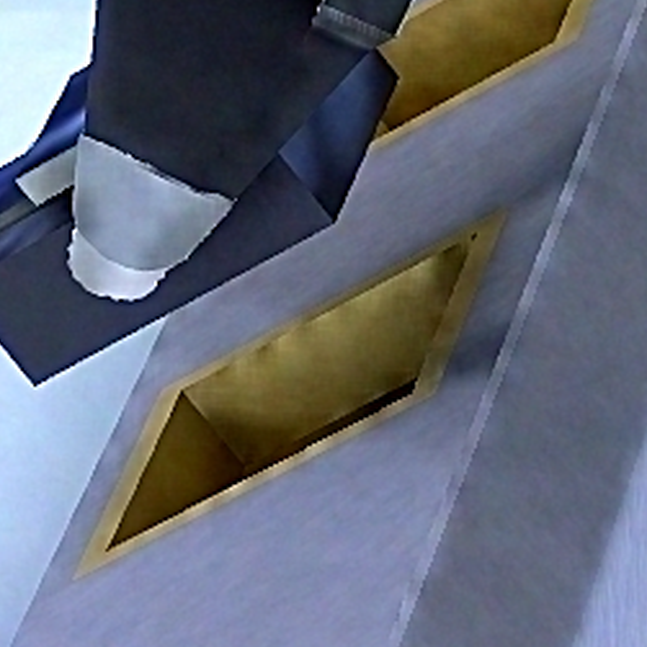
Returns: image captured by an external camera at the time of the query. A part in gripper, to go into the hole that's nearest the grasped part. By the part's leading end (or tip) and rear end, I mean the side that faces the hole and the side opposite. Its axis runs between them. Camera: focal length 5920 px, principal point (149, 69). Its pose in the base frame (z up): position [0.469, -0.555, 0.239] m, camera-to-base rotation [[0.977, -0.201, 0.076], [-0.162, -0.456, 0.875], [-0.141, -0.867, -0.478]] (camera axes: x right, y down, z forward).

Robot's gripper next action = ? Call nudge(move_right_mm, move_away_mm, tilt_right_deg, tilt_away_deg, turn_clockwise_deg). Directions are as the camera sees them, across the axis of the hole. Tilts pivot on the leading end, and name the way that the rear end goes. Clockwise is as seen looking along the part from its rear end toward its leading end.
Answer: nudge(-3.0, 4.3, 0, 0, 1)

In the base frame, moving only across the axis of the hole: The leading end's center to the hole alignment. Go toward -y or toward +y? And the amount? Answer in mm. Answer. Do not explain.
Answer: 3.6 mm +y

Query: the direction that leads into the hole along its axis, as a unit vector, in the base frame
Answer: [0.46, -0.20, -0.86]

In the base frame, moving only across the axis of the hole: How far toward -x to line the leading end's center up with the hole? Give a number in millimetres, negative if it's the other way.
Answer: 2.9

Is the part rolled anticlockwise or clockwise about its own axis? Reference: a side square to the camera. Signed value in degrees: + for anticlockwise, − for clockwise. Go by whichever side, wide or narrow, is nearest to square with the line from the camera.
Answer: -31

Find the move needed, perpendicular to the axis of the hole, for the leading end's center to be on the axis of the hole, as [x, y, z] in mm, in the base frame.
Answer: [-2.9, 3.6, -2.4]

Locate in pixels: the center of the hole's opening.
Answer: (292, 391)

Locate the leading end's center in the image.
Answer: (217, 231)

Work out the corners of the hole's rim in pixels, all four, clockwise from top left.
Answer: (181, 389), (476, 232), (411, 393), (106, 551)

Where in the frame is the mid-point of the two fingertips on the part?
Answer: (137, 215)

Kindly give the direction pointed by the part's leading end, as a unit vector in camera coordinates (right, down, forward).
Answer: [0.60, 0.75, 0.26]

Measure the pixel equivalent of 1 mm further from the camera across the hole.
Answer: 4.8

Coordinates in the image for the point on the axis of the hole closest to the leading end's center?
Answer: (171, 245)

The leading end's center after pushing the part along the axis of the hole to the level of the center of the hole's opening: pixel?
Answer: (338, 379)
